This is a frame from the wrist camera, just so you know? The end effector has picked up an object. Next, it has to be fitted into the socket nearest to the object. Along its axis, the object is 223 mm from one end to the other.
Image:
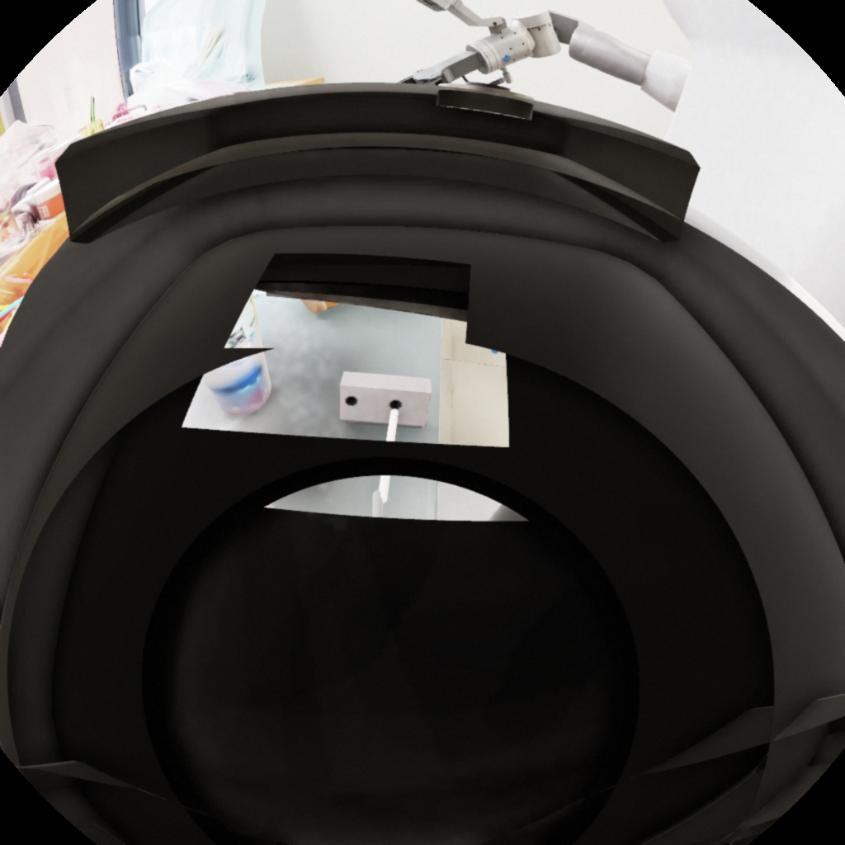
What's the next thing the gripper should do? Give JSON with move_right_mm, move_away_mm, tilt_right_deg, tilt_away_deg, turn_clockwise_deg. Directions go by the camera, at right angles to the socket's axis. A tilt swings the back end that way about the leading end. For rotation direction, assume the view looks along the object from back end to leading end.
{"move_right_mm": 0.6, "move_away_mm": 0.0, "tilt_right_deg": 0, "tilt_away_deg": -1, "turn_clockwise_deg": 0}
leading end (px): (394, 410)
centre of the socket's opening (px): (395, 404)
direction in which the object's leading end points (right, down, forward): [-0.03, -0.64, 0.77]
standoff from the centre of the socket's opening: 7.9 mm
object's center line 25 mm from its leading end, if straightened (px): (393, 430)
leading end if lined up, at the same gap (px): (395, 410)
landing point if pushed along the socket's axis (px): (394, 404)
